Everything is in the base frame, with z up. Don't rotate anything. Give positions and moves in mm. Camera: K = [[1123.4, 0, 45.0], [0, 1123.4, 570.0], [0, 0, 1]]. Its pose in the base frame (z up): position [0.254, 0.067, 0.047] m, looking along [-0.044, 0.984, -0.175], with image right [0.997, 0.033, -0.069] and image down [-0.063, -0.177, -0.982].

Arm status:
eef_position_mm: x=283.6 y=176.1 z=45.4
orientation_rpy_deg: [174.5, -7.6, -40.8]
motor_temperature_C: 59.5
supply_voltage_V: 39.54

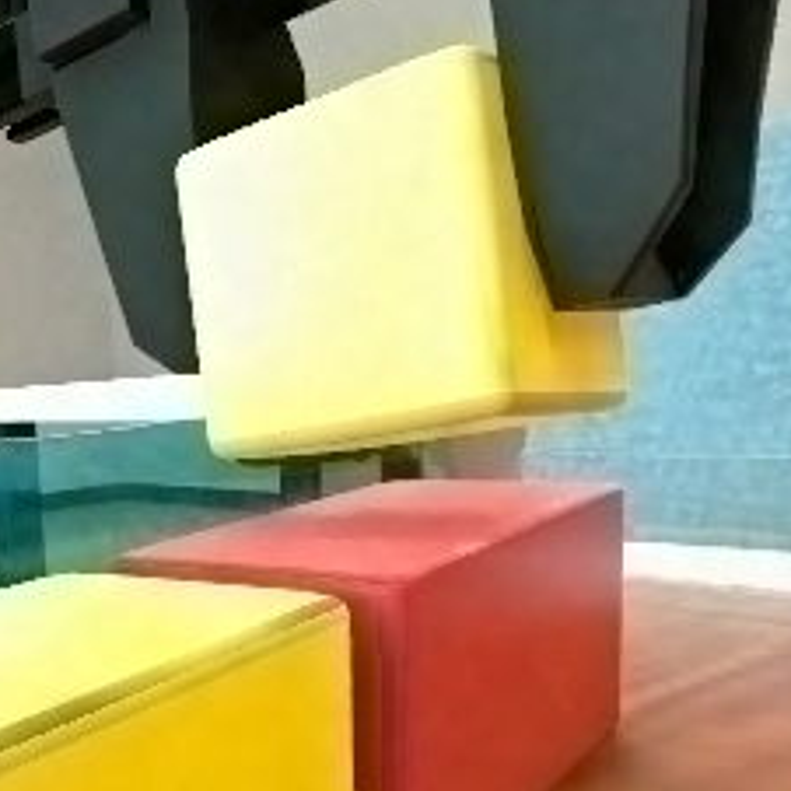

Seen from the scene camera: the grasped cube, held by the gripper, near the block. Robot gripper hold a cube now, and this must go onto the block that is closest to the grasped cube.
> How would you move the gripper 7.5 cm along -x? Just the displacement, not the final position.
x=-75.0 y=0.0 z=0.0
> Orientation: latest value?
[174.5, -7.6, -40.8]
